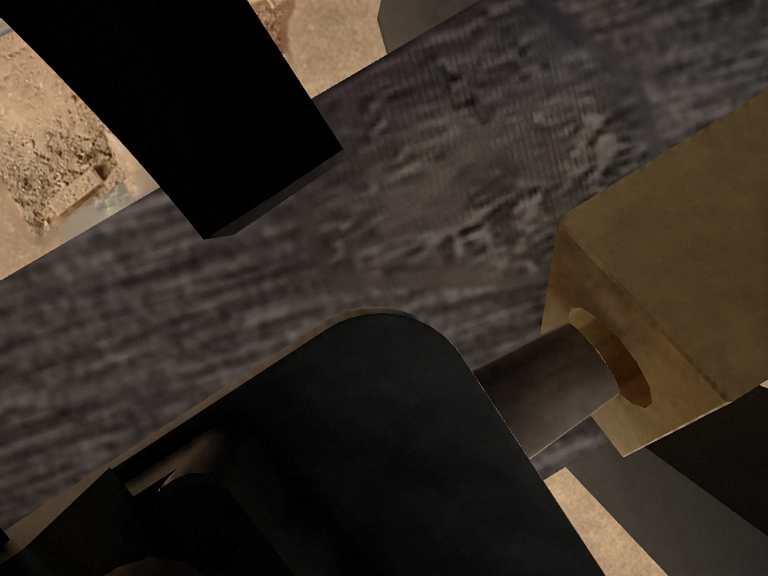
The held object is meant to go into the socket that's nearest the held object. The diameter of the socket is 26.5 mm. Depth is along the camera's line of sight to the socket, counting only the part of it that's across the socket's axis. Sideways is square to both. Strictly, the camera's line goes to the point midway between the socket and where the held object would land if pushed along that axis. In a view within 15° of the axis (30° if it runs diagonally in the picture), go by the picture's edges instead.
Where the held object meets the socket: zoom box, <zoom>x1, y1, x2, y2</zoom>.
<zoom>480, 190, 750, 460</zoom>
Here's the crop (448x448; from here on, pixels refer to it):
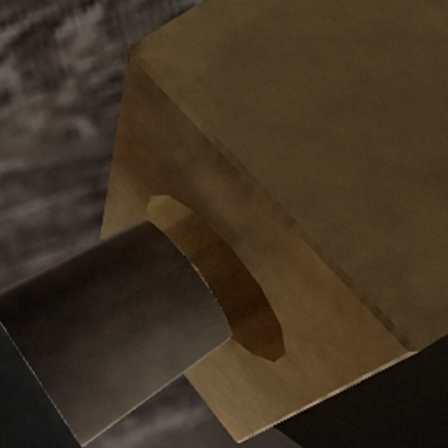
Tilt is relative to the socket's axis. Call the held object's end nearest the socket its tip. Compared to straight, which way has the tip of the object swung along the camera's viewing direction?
Toward the camera
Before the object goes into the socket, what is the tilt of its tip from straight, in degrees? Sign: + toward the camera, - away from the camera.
+6°
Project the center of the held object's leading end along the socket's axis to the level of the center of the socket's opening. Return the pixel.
[218, 256]
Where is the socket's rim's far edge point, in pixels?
[186, 290]
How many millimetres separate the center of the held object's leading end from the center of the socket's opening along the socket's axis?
3 mm
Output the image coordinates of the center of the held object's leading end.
[198, 269]
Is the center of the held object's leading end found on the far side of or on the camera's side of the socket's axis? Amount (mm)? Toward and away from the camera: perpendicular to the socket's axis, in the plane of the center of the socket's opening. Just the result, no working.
7 mm to the camera's side
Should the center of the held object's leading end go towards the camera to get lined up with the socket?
No
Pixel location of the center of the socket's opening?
[210, 276]
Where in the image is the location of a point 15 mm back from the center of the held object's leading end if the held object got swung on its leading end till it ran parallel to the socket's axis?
[99, 331]
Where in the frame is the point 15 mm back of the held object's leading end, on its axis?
[97, 331]
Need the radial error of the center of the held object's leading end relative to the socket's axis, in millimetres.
8
